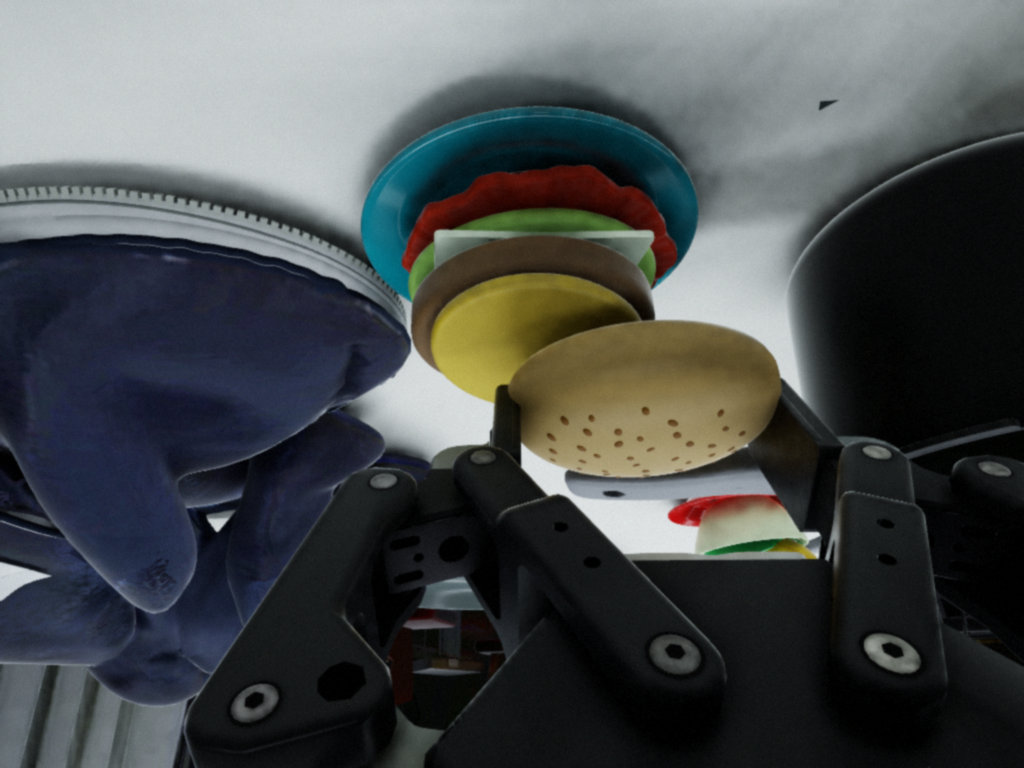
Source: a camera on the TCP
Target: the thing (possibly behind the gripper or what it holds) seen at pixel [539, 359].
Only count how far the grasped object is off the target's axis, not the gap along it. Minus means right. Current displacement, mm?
-25.4 mm

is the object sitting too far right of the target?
yes

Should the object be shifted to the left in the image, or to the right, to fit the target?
It should be shifted to the left.

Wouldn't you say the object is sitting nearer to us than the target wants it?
Yes

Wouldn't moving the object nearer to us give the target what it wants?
No

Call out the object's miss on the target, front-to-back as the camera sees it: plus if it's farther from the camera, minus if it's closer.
-5.4 mm
